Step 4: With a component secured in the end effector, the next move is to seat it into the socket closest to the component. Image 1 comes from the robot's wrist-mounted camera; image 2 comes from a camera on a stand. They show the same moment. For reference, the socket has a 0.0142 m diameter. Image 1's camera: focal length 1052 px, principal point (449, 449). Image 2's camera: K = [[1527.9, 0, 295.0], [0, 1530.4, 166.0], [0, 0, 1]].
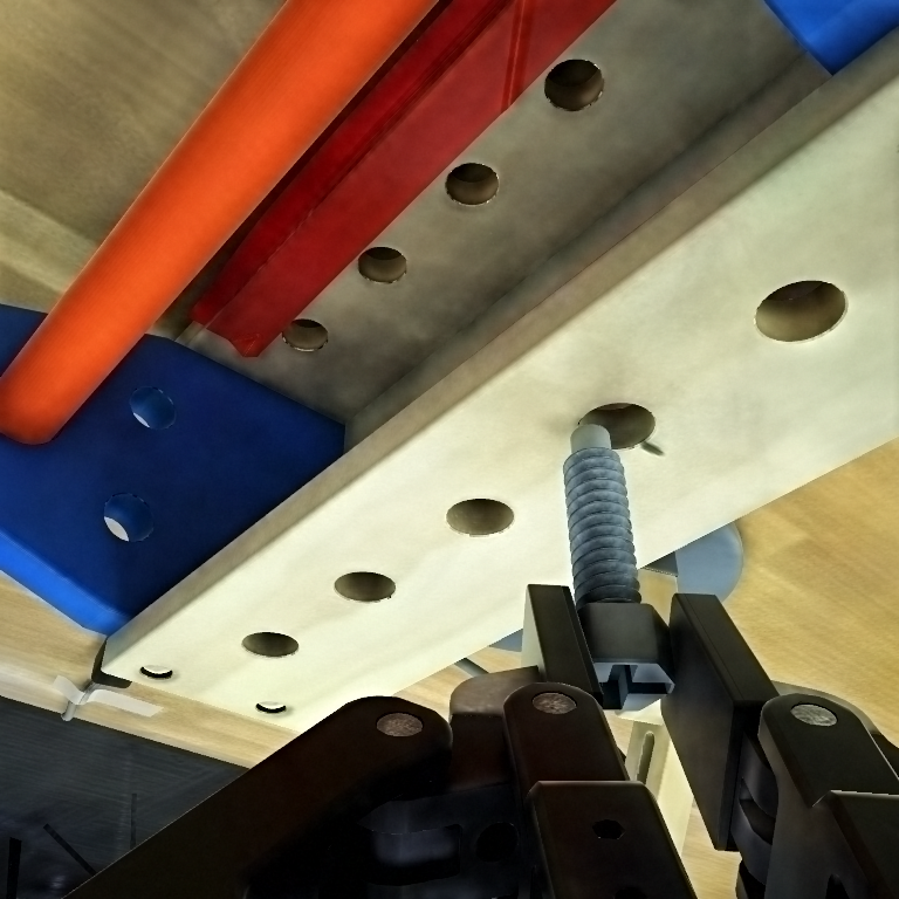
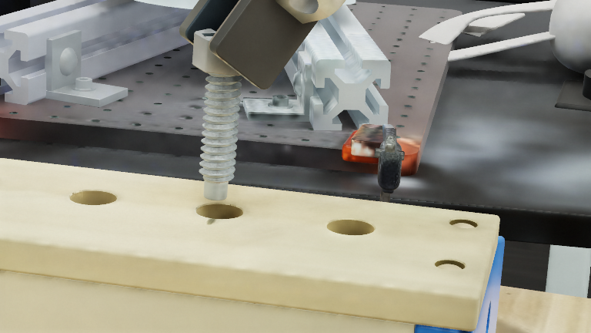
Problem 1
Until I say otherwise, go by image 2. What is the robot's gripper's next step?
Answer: Shift the component 1.6 mm right and 5.2 mm toward the camera. Then guide it straight in.
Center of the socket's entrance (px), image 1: (616, 428)
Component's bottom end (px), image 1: (589, 435)
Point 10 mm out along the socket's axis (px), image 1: (621, 470)
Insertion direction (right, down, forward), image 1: [0.00, -0.80, 0.60]
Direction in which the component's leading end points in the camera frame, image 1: [0.00, -0.78, 0.63]
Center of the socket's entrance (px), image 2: (219, 211)
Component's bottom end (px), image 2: (215, 197)
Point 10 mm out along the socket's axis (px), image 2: (220, 179)
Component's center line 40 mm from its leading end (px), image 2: (224, 71)
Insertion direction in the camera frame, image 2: [-0.05, 0.95, 0.30]
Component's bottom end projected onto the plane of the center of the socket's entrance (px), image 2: (214, 205)
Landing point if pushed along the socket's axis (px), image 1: (588, 425)

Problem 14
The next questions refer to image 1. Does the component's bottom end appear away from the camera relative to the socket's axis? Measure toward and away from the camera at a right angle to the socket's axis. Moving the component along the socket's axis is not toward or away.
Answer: No

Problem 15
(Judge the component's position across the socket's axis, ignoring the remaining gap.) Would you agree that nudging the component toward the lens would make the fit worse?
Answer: Yes

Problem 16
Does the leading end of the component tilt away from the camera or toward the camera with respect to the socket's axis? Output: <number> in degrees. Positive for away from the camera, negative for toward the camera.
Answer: 2

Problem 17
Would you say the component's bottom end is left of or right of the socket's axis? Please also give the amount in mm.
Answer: Left, 5.2 mm
